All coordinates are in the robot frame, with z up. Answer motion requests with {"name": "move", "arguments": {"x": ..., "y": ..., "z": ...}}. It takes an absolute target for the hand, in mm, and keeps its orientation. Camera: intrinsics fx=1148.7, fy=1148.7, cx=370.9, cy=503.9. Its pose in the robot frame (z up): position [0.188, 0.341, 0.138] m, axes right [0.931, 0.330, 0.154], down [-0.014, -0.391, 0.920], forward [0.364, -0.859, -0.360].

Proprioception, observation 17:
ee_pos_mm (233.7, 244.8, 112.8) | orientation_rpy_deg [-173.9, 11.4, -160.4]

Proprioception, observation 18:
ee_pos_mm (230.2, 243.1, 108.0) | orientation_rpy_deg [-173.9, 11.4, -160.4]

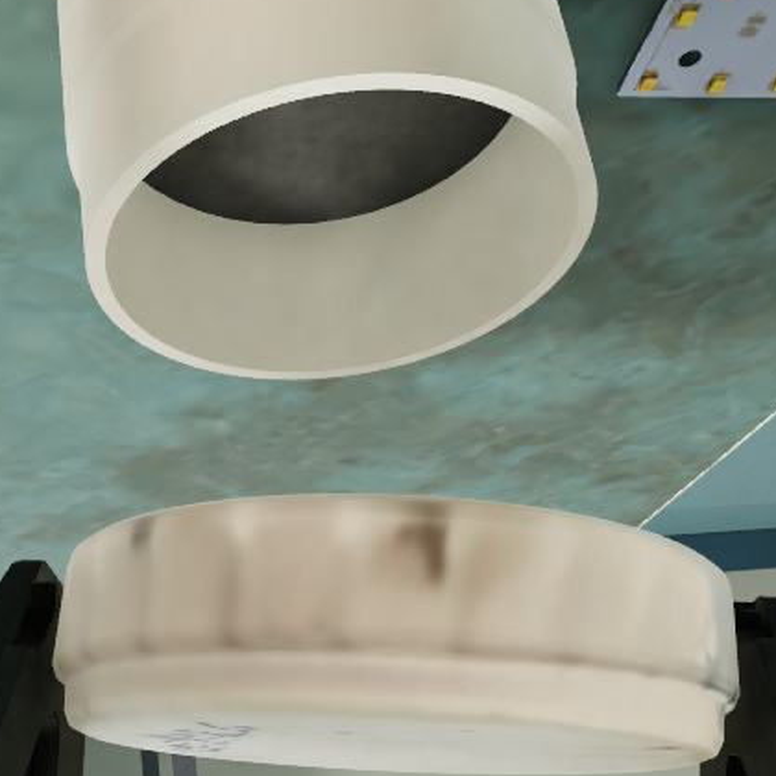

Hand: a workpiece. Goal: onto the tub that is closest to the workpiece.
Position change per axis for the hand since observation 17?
(-3.5, -1.7, -4.8)
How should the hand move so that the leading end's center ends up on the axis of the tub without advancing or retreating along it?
{"name": "move", "arguments": {"x": 228.6, "y": 248.0, "z": 108.0}}
